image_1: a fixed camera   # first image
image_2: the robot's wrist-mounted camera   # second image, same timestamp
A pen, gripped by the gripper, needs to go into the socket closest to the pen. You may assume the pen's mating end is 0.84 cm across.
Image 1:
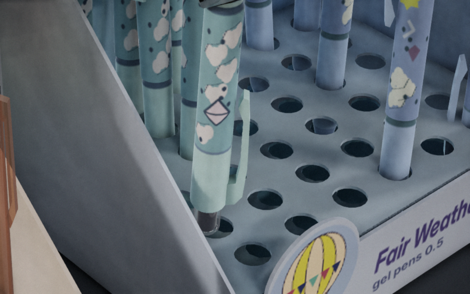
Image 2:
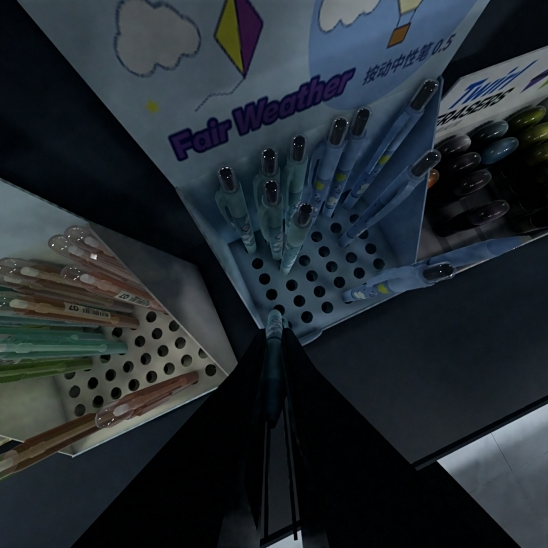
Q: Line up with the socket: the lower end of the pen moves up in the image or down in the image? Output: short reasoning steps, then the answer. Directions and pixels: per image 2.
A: Leading end at (275, 313), socket at (278, 310)
Gap along the axis ≈ 2.2 mm
Pushed straight in, it lands at (275, 312)
Its miss has a component of 2.3 px down in the image
Scale that way ≈ 1.04 px/mm
Offset = 2.3 / 1.04 = 2.2 mm
Final answer: up
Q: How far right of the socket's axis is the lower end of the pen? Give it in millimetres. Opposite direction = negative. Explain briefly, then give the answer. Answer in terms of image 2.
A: Leading end at (275, 313), socket at (278, 310)
Gap along the axis ≈ 2.2 mm
Pushed straight in, it lands at (275, 312)
Its miss has a component of 3.9 px left
Scale that way ≈ 1.03 px/mm
Offset = 3.9 / 1.03 = 3.8 mm
Final answer: -3.8
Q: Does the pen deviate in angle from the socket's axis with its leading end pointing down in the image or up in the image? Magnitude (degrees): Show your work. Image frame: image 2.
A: Leading end at (275, 313)
50 mm back along its center line: (274, 327)
If it were straight, that would be at (274, 318)
The difference has a component of 8.1 px down in the image
At about 1.44 px/mm, that's 8.1 / 1.44 = 5.6 mm
Its tail end leans asin(5.6 / 50) = 6° that way, so its leading end points up in the image
Final answer: up, 6°
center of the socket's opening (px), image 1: (215, 227)
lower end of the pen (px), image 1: (205, 228)
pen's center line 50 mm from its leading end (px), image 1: (215, 108)
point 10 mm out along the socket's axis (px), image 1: (215, 202)
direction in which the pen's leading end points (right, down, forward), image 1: [-0.07, 0.73, 0.68]
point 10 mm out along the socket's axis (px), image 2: (279, 311)
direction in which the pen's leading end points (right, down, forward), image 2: [0.01, 0.00, 1.00]
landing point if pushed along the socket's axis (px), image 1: (205, 233)
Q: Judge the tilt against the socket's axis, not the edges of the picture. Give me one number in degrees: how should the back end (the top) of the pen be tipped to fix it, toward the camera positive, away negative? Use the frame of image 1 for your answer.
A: -6°
